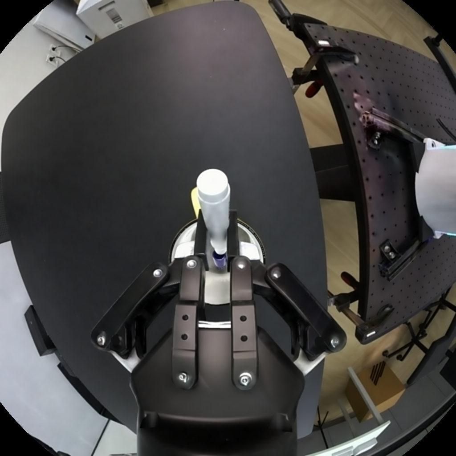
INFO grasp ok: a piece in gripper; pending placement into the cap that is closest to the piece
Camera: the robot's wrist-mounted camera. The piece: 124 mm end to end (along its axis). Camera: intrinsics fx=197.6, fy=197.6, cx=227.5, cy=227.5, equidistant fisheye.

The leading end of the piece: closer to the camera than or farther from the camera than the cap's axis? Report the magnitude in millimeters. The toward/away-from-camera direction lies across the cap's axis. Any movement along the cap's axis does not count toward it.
10.2 mm closer
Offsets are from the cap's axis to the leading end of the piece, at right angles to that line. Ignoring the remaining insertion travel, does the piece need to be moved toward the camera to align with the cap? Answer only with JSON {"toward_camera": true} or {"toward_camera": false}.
{"toward_camera": false}
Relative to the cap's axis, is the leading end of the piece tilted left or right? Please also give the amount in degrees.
0 degrees
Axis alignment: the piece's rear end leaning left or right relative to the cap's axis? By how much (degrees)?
0 degrees
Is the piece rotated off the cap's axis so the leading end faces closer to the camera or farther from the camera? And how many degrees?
11 degrees farther
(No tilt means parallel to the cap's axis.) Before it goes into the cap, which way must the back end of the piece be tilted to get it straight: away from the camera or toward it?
The back end must be tilted 11° away from the camera.
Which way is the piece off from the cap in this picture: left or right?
right
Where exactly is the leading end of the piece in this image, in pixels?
(220, 248)
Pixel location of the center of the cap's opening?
(219, 254)
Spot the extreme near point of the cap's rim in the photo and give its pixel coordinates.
(219, 259)
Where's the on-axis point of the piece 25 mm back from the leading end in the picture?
(219, 242)
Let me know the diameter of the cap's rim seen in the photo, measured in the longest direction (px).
11
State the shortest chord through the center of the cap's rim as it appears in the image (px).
10
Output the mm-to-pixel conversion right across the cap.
0.8
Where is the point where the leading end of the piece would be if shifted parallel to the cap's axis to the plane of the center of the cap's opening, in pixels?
(222, 261)
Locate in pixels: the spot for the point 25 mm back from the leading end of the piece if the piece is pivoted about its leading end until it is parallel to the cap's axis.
(219, 237)
